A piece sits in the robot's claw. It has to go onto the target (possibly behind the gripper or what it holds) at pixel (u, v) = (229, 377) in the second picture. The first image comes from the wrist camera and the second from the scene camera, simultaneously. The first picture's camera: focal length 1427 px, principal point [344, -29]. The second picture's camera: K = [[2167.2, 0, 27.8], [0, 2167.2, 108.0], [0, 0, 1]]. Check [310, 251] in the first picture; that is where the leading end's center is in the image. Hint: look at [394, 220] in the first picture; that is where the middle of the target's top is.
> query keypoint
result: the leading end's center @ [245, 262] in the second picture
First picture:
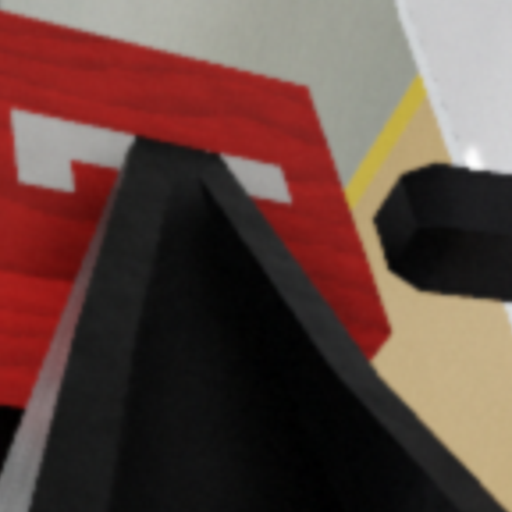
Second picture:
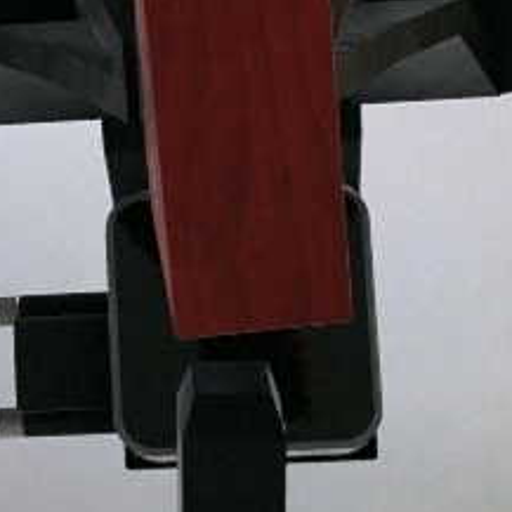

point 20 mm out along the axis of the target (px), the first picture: [250, 200]
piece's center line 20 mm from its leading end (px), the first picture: [161, 224]
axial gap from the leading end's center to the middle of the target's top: 12.1 mm

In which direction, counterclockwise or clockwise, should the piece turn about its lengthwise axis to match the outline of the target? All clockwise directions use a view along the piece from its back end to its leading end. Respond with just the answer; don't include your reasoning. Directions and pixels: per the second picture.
clockwise
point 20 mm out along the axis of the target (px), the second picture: [229, 215]
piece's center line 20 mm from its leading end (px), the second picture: [230, 98]

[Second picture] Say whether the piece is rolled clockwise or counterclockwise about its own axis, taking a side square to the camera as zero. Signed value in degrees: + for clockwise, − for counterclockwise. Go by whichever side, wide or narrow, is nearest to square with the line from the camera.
-4.2

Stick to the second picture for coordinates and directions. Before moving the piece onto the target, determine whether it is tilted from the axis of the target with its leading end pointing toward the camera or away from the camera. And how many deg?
toward, 0.4°
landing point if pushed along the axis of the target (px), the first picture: [397, 262]
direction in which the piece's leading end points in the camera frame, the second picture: [0.11, 0.95, 0.30]

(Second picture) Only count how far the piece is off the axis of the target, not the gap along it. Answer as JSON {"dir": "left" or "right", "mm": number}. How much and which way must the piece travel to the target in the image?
{"dir": "left", "mm": 1.7}

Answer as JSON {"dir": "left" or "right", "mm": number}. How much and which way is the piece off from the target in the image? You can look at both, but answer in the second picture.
{"dir": "right", "mm": 1.7}
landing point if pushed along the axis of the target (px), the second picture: [244, 357]

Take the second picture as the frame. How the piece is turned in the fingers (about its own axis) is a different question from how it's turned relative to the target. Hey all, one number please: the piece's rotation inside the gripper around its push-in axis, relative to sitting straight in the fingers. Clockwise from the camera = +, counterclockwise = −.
-4.9°

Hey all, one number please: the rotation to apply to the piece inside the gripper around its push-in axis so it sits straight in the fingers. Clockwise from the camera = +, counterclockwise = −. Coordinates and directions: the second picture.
4.9°

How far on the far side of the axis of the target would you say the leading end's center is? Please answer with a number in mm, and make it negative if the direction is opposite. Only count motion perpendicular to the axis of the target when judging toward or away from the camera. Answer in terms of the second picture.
5.3

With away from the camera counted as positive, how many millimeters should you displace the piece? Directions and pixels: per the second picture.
-5.3 mm

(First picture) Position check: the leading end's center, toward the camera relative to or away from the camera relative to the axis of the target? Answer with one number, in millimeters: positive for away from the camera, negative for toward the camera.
-2.1

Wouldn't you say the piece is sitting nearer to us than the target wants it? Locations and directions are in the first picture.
Yes

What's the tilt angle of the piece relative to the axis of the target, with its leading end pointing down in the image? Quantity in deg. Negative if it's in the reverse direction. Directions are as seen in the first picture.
2.8

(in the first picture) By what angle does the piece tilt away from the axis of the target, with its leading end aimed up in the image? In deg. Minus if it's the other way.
-2.8
